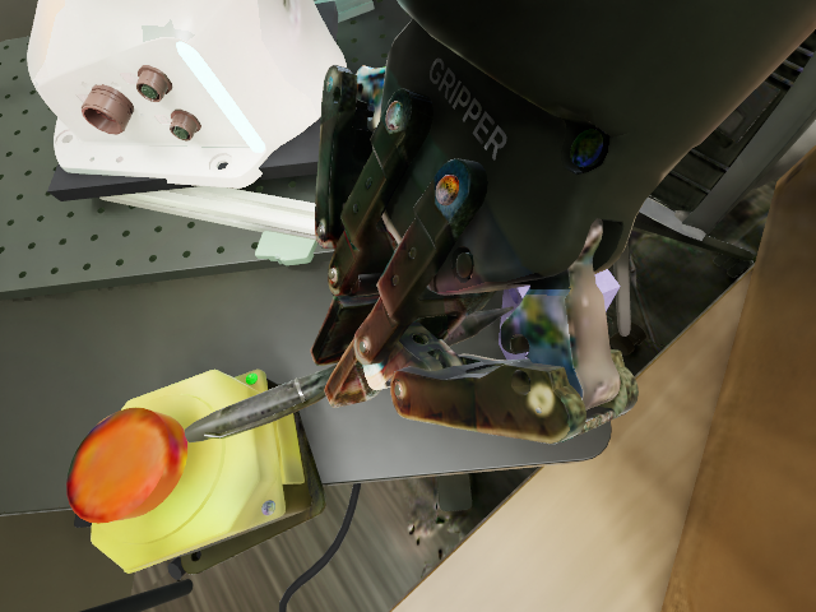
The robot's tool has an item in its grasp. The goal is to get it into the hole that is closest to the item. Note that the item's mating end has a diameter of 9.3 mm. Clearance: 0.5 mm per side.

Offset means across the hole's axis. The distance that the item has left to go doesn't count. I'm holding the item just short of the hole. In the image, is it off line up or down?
down
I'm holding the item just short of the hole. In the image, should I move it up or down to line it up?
up
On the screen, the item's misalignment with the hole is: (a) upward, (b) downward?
(b) downward
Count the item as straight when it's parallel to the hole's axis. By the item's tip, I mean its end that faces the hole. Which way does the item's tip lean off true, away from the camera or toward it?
Away
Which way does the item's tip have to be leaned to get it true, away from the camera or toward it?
Toward
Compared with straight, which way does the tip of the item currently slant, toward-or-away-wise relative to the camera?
Away from the camera
